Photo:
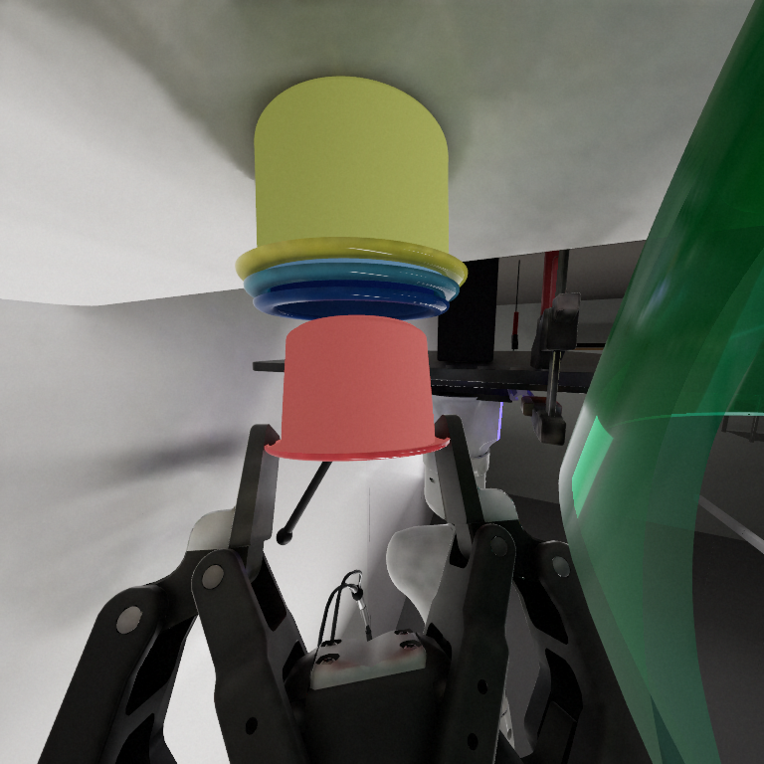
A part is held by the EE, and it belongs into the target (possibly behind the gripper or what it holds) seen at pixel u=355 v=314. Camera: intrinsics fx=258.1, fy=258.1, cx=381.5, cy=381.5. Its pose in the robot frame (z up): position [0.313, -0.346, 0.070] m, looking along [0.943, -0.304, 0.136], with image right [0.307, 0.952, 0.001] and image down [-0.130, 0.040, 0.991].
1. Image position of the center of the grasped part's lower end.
[357, 337]

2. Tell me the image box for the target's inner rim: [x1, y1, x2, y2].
[272, 301, 433, 321]

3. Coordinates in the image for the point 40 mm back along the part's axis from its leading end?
[359, 435]

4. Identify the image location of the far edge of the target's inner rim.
[355, 321]

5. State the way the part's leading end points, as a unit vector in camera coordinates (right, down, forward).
[-0.03, -0.99, 0.11]

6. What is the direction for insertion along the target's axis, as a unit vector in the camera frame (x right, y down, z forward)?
[0.00, -0.99, -0.14]

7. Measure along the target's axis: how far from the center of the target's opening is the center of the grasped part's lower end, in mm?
9.1 mm

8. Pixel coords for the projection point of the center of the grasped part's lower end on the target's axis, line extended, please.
[355, 337]

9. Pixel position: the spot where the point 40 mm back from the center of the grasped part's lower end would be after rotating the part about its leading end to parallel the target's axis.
[359, 430]

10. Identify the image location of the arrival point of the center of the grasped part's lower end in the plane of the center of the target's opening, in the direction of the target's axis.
[357, 314]

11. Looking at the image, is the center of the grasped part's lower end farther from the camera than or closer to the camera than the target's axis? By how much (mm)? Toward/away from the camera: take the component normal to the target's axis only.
Unclear from this view: somewhere between 2.0 mm closer and 12.0 mm farther. A closer look or another angle would help.

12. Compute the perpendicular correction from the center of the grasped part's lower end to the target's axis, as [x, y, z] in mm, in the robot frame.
[-1.2, -0.6, 0.0]

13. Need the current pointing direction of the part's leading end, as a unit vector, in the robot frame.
[0.22, -0.10, -0.97]

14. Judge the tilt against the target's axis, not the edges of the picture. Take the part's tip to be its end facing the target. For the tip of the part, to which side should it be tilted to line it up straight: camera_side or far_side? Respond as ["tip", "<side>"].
["tip", "camera_side"]

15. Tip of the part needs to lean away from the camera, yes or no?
No

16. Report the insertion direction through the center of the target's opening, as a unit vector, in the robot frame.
[0.00, 0.00, -1.00]

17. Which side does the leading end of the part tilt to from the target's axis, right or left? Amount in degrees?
left, 0.3°

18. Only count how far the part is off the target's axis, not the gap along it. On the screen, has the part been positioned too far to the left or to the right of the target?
It has been positioned too far to the right.

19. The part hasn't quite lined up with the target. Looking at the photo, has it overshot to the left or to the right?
It has overshot to the right.

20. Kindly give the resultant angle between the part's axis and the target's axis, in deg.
14.1°
